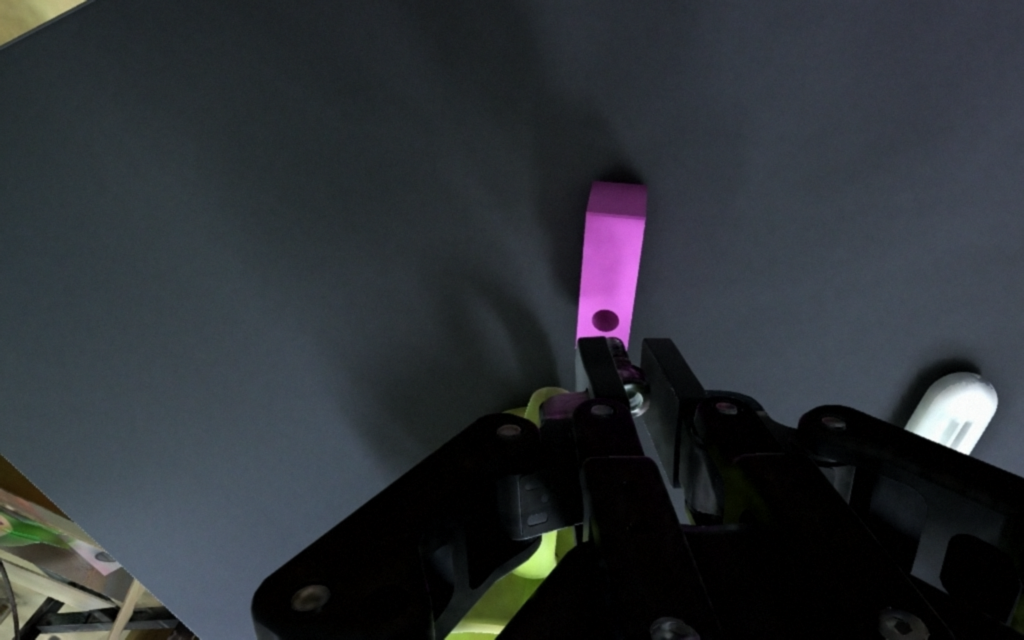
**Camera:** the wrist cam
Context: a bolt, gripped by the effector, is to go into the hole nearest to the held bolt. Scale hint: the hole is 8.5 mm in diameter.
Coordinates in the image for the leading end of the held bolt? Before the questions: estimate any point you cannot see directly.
(610, 348)

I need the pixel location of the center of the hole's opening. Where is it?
(605, 320)

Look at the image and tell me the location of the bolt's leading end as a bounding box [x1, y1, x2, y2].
[596, 336, 624, 359]

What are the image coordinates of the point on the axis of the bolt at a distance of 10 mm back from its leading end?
(617, 368)

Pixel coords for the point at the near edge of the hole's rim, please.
(606, 309)

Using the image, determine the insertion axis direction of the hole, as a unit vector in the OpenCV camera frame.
[0.19, -0.57, 0.80]

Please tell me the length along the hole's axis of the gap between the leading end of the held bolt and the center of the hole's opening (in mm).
18.5

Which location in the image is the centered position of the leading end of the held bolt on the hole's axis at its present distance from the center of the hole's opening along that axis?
(600, 357)

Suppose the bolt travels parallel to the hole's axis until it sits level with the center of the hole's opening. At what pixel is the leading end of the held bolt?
(614, 311)

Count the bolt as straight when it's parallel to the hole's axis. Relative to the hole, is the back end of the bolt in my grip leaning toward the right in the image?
Yes

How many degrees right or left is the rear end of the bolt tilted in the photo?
14° right.

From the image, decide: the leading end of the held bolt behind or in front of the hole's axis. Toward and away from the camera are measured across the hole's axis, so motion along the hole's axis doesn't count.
in front

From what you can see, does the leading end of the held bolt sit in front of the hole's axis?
yes

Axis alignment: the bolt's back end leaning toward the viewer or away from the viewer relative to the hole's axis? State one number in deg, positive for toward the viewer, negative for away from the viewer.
5

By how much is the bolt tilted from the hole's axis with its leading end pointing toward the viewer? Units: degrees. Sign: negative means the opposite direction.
-5
